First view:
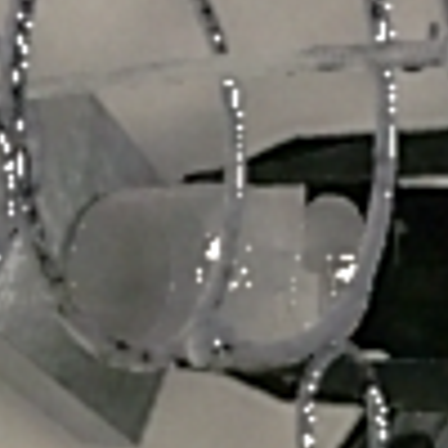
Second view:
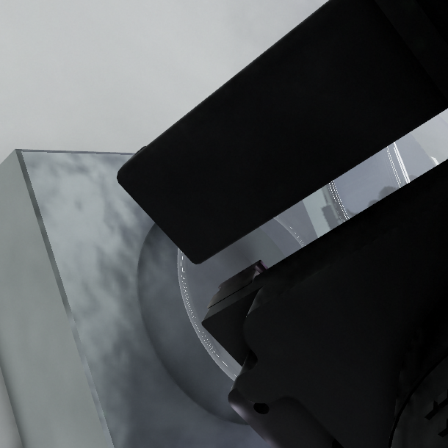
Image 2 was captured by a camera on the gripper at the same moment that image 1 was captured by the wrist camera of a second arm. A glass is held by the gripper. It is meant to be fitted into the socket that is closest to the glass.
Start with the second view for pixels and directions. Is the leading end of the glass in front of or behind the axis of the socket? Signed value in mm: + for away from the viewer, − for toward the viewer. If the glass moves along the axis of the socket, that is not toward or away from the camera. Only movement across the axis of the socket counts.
3.7
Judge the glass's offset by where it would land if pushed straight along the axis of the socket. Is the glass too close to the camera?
No.
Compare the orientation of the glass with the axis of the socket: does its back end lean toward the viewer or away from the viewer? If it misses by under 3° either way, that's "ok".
ok
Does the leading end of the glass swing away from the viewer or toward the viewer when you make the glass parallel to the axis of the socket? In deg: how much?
1° away
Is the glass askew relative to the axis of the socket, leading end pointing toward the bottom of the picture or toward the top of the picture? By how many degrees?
0°
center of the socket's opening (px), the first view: (112, 276)
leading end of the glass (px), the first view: (123, 271)
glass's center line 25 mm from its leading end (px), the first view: (165, 270)
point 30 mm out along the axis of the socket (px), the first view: (162, 276)
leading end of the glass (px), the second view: (264, 293)
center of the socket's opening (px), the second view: (235, 306)
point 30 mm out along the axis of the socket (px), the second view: (304, 269)
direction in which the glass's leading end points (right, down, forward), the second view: [-0.72, 0.44, 0.54]
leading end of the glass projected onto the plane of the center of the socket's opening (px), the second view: (243, 304)
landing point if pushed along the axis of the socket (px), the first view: (107, 271)
